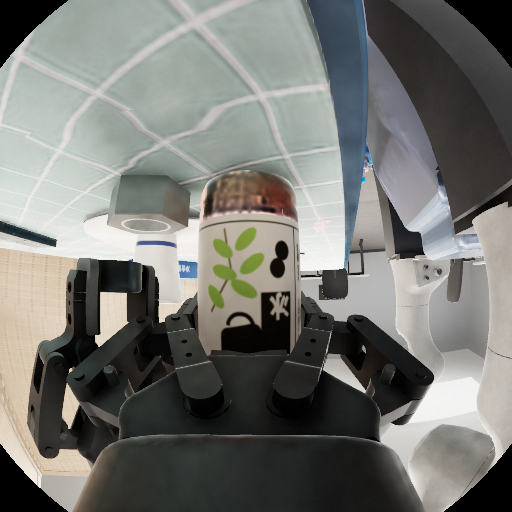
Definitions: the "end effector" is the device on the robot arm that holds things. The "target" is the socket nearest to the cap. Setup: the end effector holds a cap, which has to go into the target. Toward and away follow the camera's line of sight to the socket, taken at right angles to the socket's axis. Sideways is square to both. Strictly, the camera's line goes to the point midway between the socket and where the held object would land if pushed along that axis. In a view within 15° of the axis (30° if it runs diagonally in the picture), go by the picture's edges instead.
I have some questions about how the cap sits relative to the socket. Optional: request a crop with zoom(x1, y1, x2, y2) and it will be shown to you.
zoom(30, 150, 190, 310)
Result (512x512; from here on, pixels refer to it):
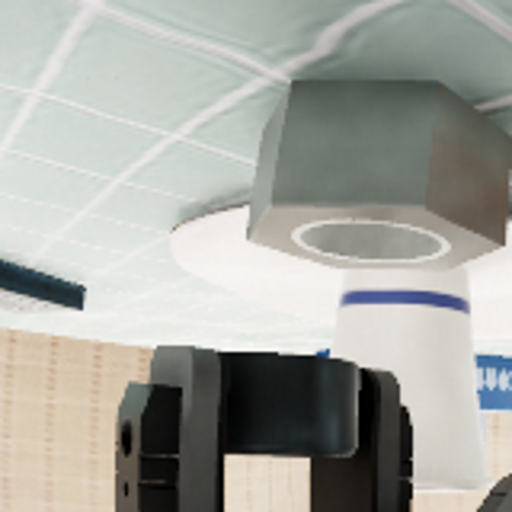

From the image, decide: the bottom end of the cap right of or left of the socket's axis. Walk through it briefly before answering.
Leading end at (278, 360), socket at (370, 243)
Gap along the axis ≈ 27.3 mm
Pushed straight in, it lands at (291, 211)
Its miss has a component of 81.9 px left
Scale that way ≈ 4.81 px/mm
Offset = 81.9 / 4.81 = 17.0 mm
Final answer: left

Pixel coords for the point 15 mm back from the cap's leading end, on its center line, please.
(276, 445)

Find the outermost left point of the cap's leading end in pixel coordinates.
(198, 356)

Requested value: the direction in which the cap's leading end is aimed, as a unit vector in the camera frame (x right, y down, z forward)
[-0.02, -0.99, 0.13]

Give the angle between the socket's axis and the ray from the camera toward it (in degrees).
76 degrees

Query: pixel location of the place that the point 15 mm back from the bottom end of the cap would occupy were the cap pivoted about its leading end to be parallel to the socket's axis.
(276, 445)
